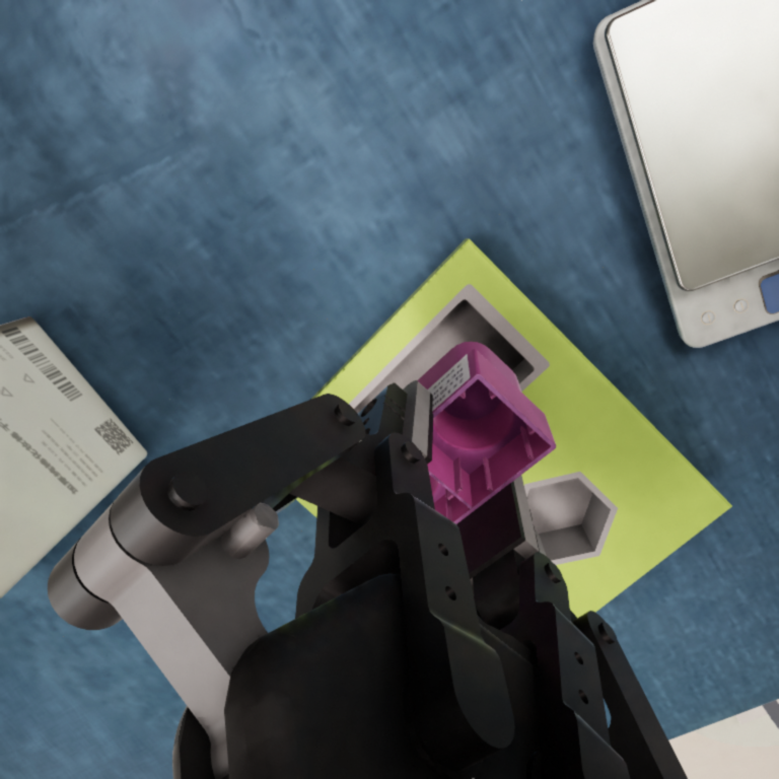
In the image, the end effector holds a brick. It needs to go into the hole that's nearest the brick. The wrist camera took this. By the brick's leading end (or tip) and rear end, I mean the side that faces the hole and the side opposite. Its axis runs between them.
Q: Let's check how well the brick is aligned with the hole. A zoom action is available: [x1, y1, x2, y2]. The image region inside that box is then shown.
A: [260, 200, 570, 510]
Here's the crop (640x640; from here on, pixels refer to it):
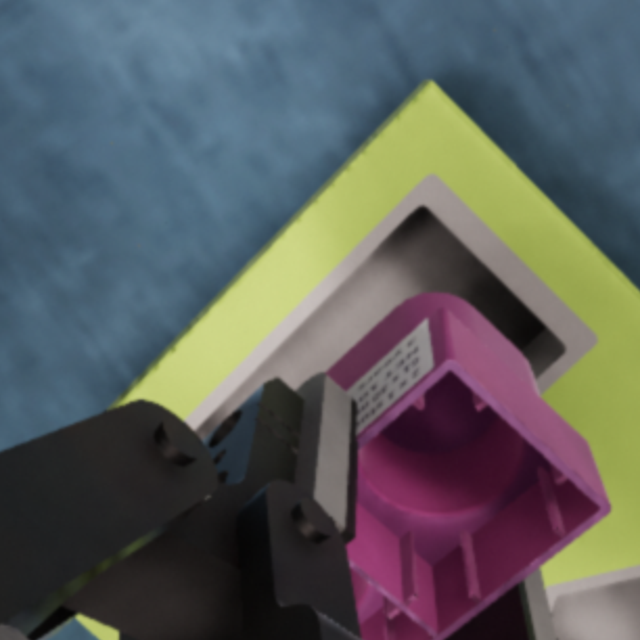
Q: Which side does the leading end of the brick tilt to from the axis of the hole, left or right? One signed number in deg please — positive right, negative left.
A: 0
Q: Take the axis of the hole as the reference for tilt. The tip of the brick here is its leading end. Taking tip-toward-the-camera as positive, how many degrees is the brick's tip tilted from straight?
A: 11 degrees
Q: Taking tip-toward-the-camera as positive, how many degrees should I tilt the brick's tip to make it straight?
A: -11 degrees
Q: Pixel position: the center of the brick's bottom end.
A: (363, 445)
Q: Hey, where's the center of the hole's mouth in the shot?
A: (360, 407)
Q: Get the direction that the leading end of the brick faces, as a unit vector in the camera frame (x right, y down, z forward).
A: [0.07, -0.43, 0.90]
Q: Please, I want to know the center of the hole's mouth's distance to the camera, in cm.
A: 22.3 cm
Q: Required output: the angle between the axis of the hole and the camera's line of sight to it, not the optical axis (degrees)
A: 15
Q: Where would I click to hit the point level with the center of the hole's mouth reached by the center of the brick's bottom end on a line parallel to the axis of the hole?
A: (363, 409)
